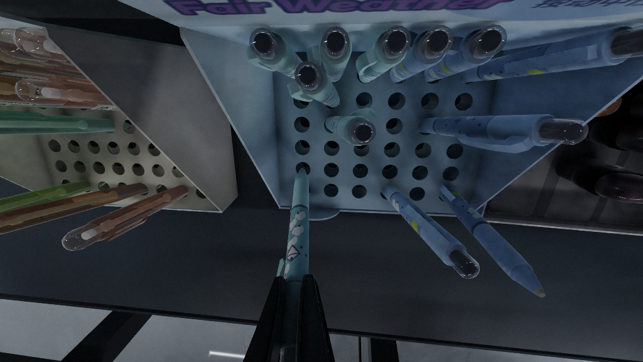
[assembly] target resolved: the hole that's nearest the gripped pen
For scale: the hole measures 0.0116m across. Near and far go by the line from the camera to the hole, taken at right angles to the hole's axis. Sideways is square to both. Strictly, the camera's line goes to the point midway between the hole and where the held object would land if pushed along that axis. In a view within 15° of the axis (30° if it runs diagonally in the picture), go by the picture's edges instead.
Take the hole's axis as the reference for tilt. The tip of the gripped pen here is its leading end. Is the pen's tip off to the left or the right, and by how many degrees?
The left, 13°
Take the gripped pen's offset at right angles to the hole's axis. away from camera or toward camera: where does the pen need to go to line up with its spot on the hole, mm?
away from camera, 2.1 mm
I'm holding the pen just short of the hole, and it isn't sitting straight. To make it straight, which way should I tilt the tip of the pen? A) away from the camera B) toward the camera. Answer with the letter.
A
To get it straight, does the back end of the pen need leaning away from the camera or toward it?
Toward the camera
